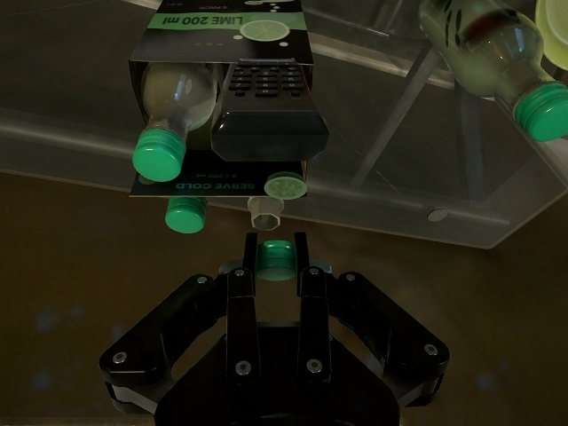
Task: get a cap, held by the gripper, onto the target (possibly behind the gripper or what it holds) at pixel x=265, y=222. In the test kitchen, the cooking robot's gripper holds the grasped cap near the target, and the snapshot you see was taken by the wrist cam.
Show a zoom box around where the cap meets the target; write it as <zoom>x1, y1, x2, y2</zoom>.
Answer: <zoom>220, 190, 320, 290</zoom>
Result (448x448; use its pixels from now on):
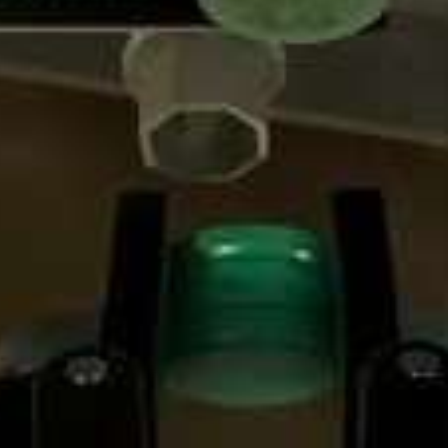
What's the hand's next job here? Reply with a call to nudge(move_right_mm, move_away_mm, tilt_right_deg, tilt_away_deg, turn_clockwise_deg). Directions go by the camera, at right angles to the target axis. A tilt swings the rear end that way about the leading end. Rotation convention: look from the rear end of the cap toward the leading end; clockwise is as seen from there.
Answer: nudge(-6.4, 3.8, 0, -8, 0)
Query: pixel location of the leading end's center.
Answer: (249, 264)
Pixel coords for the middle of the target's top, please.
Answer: (204, 143)
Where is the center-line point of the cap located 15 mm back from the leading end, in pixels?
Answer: (250, 365)
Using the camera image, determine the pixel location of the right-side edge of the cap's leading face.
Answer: (340, 263)
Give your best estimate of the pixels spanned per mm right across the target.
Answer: 6.6
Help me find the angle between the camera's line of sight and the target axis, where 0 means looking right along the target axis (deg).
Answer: 51.8°
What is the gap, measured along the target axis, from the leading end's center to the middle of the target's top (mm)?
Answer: 24 mm
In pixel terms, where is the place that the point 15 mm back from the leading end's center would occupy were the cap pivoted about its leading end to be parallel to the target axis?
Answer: (251, 358)
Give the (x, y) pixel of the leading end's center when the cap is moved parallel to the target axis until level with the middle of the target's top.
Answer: (246, 127)
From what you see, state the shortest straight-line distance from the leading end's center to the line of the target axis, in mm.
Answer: 7 mm
